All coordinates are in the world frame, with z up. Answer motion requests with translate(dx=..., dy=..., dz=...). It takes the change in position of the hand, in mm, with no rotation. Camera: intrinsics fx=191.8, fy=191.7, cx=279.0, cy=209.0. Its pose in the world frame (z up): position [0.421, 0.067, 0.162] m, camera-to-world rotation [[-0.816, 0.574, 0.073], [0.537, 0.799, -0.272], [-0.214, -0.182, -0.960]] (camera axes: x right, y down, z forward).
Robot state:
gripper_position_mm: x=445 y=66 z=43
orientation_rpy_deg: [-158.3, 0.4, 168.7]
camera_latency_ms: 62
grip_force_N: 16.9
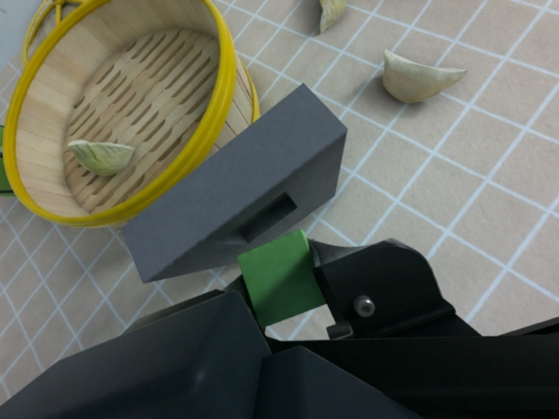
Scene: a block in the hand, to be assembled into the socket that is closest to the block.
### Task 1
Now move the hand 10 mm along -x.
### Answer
translate(dx=-10, dy=0, dz=0)
